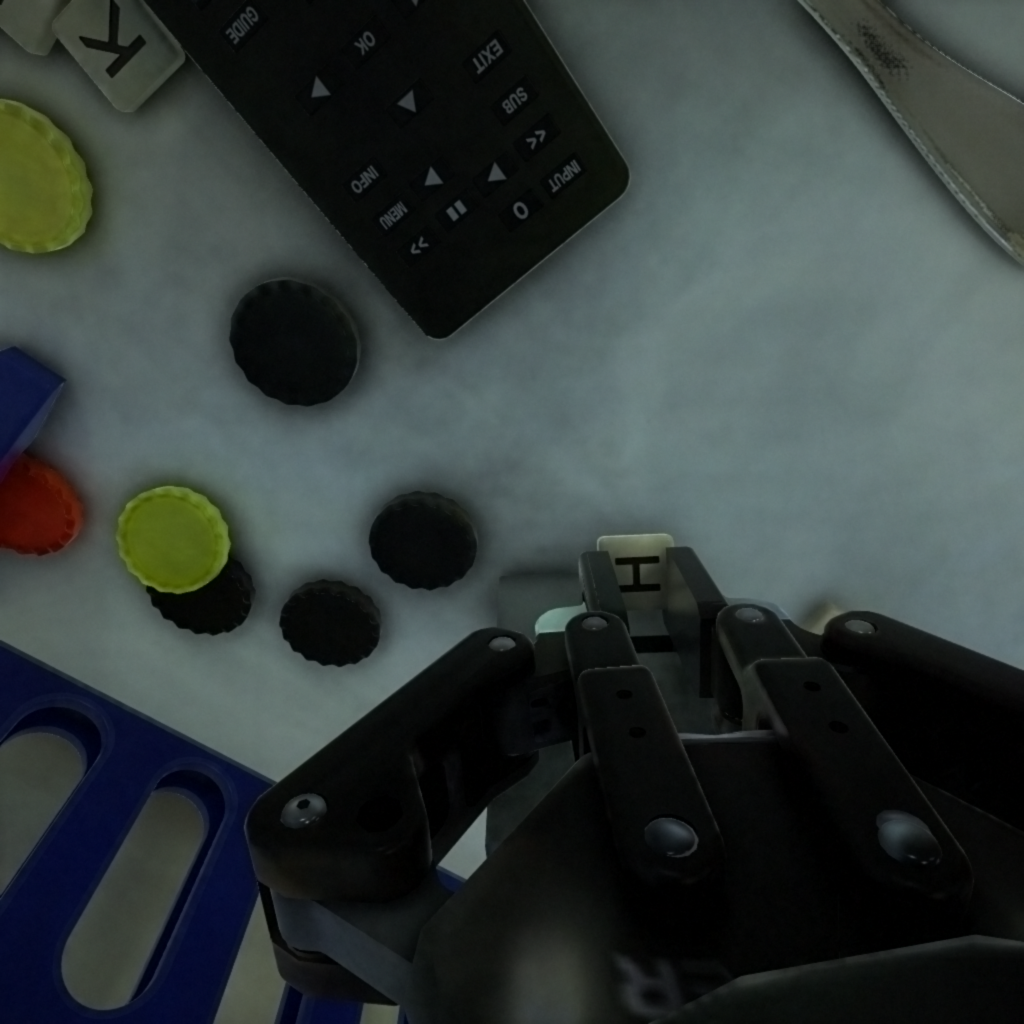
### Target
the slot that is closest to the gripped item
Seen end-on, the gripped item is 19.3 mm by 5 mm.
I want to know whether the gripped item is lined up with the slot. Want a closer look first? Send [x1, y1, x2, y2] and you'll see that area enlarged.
[530, 500, 710, 680]
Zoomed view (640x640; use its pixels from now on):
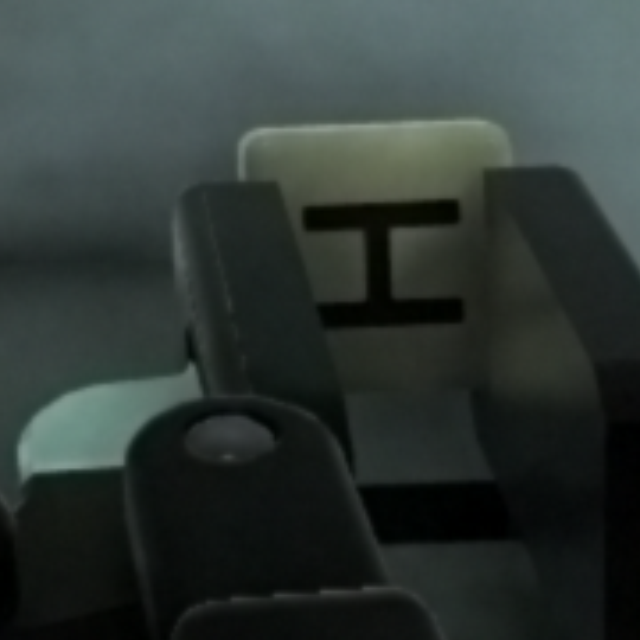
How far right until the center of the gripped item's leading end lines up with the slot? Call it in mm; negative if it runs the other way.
0
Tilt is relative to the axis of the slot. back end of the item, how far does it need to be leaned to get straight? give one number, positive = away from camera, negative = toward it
-26.3°
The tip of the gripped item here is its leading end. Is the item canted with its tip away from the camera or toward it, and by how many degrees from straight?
Tip toward the camera, 26.3°
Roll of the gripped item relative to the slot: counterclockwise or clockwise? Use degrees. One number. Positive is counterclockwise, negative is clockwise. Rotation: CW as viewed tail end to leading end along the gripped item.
1.5
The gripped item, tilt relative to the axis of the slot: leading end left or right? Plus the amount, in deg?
Right, 4.2°
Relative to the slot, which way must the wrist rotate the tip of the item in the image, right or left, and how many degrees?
Left, 4.2 degrees
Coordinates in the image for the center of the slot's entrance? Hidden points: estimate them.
(380, 514)
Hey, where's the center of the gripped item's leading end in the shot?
(381, 388)
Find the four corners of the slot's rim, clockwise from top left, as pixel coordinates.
(238, 491), (510, 481), (527, 538), (247, 548)
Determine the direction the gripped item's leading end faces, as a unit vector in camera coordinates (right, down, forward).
[0.04, 1.00, 0.04]
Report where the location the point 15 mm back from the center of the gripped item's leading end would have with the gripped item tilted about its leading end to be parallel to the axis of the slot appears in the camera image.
(388, 217)
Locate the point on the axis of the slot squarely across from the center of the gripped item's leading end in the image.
(386, 387)
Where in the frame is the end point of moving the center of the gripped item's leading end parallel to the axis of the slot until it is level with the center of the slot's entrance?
(376, 515)
